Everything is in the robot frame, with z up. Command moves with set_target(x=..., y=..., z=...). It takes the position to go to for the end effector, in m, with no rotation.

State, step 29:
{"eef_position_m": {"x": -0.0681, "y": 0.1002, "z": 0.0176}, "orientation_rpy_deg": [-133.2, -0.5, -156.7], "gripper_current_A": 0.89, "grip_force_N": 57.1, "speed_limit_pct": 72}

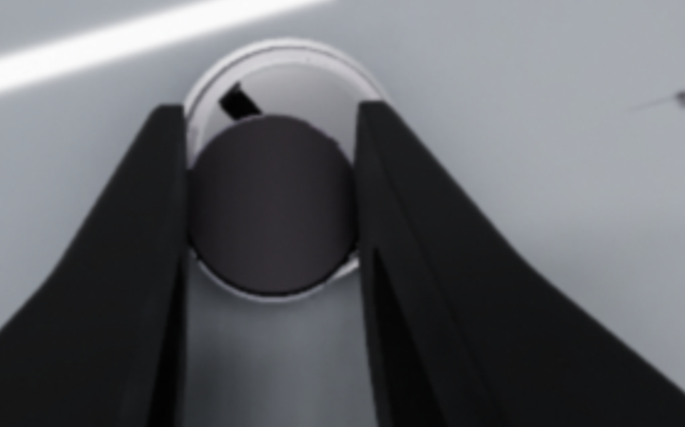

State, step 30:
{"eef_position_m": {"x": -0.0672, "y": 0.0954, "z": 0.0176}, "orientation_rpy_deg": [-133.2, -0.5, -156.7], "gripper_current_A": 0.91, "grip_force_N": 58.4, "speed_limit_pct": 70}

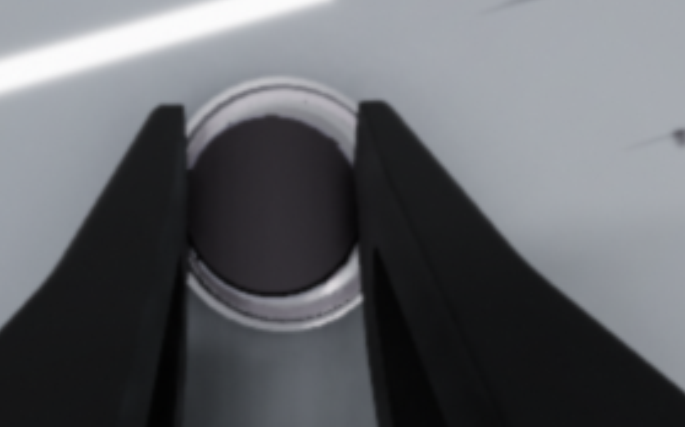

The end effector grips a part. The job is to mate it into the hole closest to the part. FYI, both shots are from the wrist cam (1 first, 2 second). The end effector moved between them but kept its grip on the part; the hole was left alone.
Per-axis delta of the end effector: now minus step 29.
{"x": 0.0009, "y": -0.0048, "z": 0.0000}
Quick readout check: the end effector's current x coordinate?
-0.0672 m
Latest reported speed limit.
70%
